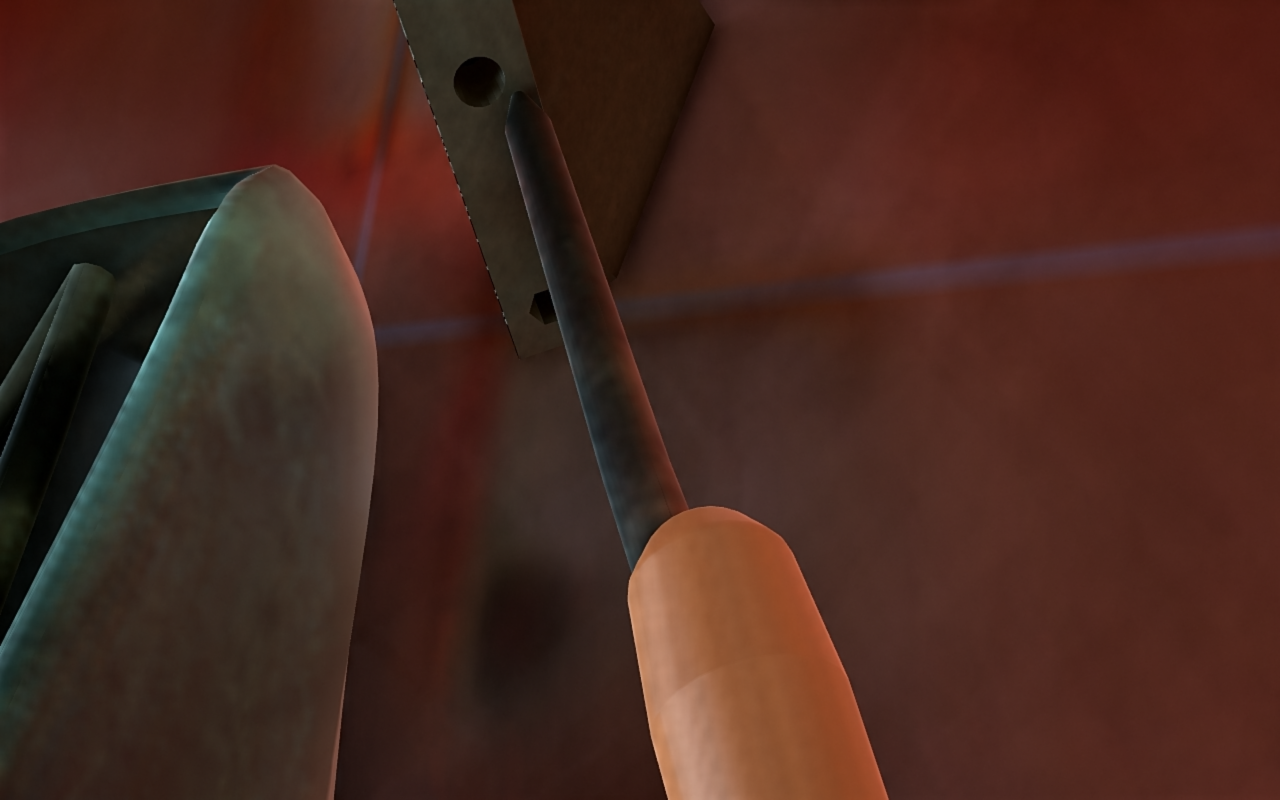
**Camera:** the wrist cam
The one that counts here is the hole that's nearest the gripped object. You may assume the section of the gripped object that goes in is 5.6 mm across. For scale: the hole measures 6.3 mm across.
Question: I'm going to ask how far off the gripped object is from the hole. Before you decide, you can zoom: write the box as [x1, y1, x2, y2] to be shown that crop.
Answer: [400, 0, 650, 250]
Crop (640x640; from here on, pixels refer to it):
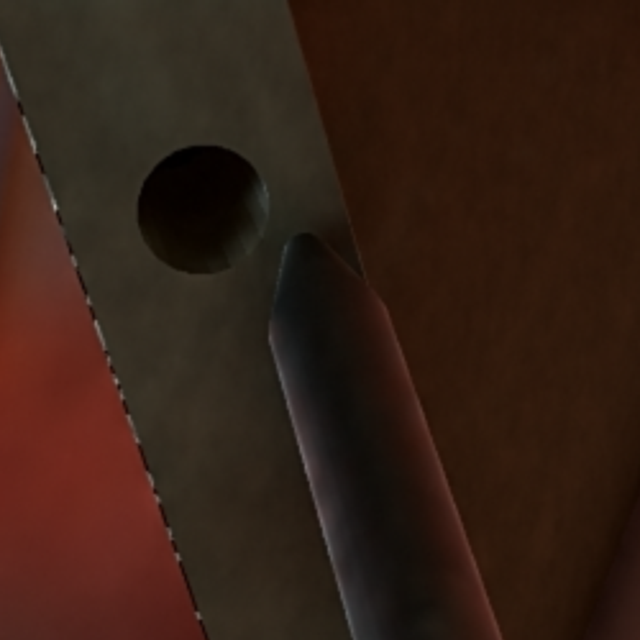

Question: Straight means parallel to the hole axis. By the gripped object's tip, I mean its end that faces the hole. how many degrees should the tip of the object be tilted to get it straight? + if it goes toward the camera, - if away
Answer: -4°

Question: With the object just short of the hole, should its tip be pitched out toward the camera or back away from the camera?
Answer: Back away from the camera

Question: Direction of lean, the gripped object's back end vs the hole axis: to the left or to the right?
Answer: Left

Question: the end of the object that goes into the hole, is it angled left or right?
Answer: right

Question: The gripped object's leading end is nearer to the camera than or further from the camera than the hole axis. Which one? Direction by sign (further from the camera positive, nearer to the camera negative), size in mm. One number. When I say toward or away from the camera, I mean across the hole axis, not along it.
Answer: +4

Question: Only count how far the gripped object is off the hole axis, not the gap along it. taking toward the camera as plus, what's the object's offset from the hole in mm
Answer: -4 mm

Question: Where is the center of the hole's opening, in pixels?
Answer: [203, 210]

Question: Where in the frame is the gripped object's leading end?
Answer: [305, 251]

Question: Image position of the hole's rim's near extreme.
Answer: [175, 150]

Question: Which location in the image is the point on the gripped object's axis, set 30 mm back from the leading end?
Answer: [403, 594]

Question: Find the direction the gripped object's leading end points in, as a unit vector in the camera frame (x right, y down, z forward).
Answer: [-0.21, -0.66, 0.73]

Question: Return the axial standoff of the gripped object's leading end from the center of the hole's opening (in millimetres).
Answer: 1 mm

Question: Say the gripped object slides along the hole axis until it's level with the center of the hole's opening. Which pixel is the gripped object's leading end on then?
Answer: [301, 244]

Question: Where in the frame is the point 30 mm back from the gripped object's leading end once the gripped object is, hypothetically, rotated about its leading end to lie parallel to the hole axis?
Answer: [441, 528]

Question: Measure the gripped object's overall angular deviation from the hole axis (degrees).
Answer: 6°
